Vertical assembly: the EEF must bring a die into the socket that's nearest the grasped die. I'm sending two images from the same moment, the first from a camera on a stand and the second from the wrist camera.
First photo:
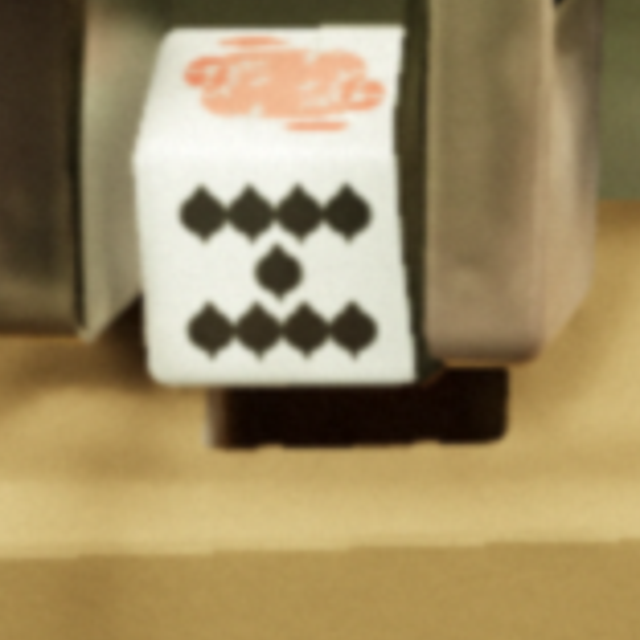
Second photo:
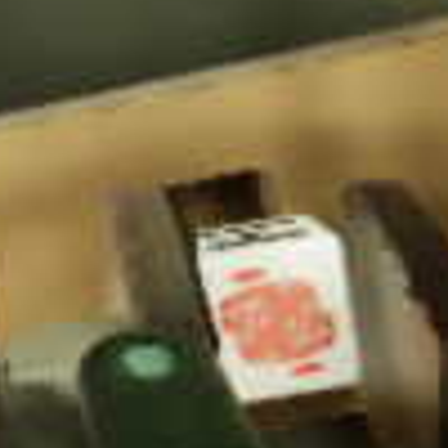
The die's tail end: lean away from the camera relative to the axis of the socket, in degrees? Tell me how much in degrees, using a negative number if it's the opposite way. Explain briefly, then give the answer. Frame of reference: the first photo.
If it were straight, the die would be seen about 62° from end-on
It's seen about 61° from end-on
Its tail end leans 62 - 61 = 1° towards the camera, so its leading end points away from the camera
So: -1

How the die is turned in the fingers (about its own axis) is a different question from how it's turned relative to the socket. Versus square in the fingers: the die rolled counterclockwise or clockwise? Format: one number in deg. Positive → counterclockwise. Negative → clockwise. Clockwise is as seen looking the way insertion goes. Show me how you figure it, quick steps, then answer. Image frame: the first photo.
Across its leading end, its midline runs from (162, 326) to (433, 323)
Square in the fingers, that would run from (166, 316) to (430, 332)
So it's rolled about 8° counterclockwise
So: 8

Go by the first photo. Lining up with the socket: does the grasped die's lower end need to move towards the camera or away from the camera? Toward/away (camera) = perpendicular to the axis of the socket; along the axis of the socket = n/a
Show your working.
The first photo: leading end at (297, 324), socket at (358, 374)
The second photo: leading end at (250, 291), socket at (209, 256)
Let g be the gap along the axis, d the offset away from the first photo's camera, and s the offset to the right in the first photo
s ≈ -3.3 mm
In the first photo it looks 3.1 mm out along the axis: 0.88 g + 0.48 d = 3.1
In the second photo it looks 6.0 mm out along the axis: 0.26 g + 0.89 d - 0.38 s = 6.0
Solving: g = 0.7 mm, d = 5.1 mm
So: towards

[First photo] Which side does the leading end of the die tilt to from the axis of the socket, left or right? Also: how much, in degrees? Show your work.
Leading end at (297, 324)
10 mm back along its center line: (286, 173)
If it were straight, that would be at (287, 171)
The difference has a component of 0.4 px left
At about 17.46 px/mm, that's 0.4 / 17.46 = 0.0 mm
Its tail end leans asin(0.0 / 10) = 0° that way
So: 0°

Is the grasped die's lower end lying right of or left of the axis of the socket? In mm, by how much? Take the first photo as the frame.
left, 3.3 mm

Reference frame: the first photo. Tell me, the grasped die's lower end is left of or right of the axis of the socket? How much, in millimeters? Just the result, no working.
left, 3.3 mm

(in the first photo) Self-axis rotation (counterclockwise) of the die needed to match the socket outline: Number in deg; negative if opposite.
3

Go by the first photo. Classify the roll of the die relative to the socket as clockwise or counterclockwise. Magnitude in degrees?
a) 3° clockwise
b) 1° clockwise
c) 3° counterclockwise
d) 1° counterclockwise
a
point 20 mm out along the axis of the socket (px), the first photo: (338, 60)
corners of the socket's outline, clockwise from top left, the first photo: (217, 308), (510, 298), (507, 443), (199, 453)
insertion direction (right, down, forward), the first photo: [0.06, 0.86, 0.51]
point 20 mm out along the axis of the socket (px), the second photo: (242, 296)
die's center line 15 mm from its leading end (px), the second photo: (278, 321)
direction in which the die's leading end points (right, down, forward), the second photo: [-0.04, -0.08, 1.00]
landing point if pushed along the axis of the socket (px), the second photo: (249, 290)
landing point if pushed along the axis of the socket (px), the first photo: (298, 336)
